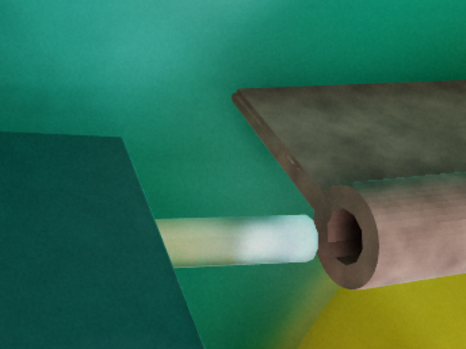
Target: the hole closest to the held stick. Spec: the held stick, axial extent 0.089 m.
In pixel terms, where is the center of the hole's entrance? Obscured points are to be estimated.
(344, 236)
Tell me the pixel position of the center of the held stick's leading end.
(306, 238)
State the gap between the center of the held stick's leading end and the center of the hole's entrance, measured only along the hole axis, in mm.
1.6
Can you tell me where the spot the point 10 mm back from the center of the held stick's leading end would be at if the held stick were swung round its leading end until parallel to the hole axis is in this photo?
(232, 247)
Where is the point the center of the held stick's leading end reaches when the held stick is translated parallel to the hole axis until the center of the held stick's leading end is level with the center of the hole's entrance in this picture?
(317, 236)
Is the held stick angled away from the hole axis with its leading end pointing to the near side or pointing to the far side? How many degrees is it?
5 degrees to the near side
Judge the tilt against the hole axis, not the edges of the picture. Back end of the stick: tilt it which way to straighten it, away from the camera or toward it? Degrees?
Toward the camera, 5°
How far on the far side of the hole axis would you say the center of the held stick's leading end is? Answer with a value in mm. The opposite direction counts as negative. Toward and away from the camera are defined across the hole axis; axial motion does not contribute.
5.0
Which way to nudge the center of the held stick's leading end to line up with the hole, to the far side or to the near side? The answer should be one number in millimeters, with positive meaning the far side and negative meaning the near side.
-5.0
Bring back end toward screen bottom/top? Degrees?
Toward screen bottom, 4°
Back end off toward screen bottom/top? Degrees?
Toward screen top, 4°
